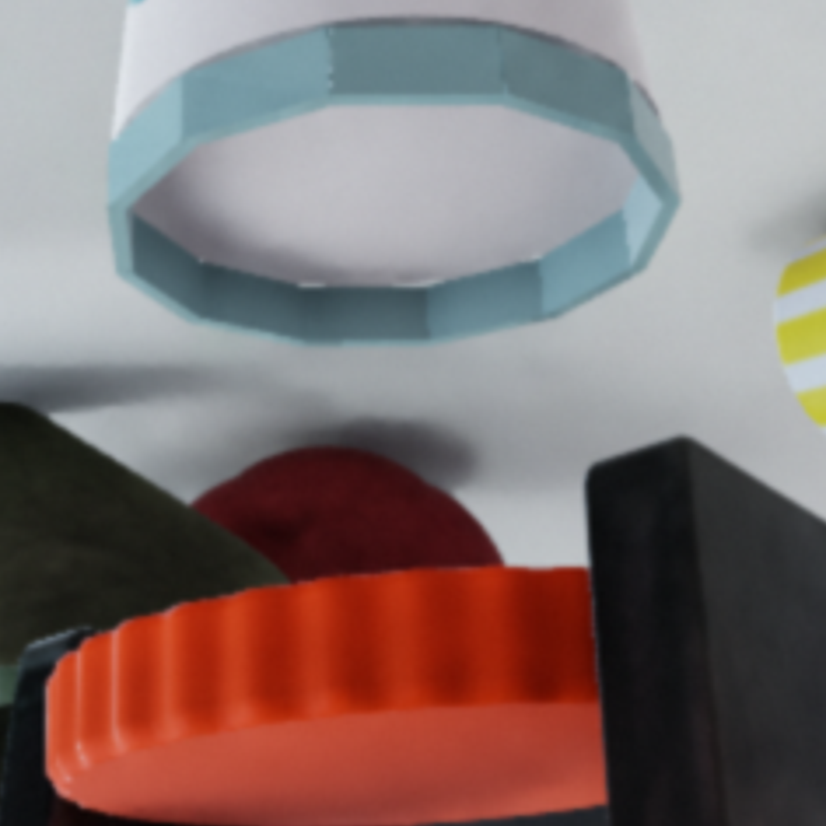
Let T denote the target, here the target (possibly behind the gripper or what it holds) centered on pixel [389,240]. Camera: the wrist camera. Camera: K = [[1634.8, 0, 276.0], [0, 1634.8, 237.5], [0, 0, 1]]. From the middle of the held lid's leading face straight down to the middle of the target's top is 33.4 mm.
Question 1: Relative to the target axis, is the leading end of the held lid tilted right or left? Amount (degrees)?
2 deg left
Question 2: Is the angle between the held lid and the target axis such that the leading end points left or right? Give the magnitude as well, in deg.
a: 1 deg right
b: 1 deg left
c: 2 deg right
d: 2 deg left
d
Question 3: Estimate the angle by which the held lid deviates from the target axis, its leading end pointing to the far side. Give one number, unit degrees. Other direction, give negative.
0
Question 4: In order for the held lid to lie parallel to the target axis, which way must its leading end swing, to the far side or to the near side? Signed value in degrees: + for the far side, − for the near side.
0
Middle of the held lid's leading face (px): (412, 663)
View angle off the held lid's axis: 78 deg
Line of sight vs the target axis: 64 deg
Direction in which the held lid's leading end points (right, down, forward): [-0.05, -0.89, 0.46]
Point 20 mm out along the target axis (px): (404, 479)
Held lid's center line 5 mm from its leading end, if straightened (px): (416, 735)
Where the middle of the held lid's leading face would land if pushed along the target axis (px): (386, 246)
